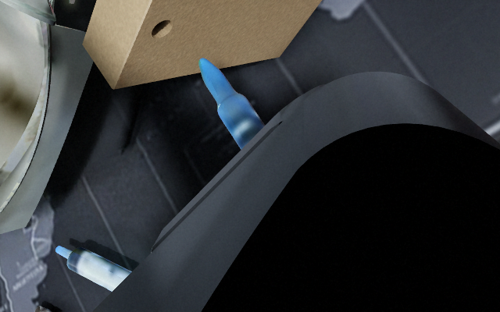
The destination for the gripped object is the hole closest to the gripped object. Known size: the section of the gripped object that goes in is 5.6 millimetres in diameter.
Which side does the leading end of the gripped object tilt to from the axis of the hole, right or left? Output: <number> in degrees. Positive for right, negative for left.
0

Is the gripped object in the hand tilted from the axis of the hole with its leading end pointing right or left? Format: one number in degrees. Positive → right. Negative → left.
0

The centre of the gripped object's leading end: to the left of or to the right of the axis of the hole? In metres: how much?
0.0034 m right

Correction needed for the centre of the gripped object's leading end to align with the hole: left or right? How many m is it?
0.0034 m left

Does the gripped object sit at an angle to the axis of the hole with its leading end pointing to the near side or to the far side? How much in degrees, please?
0°

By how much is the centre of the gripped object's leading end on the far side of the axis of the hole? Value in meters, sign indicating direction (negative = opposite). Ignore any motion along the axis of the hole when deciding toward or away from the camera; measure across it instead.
0.0029

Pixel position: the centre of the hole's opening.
(162, 29)

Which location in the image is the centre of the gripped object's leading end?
(200, 59)

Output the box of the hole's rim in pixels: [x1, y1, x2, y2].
[151, 19, 172, 38]

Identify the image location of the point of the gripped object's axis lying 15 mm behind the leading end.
(232, 103)

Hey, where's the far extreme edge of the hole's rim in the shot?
(166, 34)

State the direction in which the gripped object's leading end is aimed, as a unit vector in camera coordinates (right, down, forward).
[-0.57, -0.79, 0.23]

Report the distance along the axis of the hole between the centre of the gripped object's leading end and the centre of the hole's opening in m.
0.0121 m

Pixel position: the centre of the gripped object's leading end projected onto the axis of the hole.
(187, 63)

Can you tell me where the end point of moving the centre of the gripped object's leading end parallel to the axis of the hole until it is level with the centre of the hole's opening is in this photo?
(176, 26)

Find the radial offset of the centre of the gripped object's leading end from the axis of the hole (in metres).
0.0044

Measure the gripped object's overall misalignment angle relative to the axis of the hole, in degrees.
0
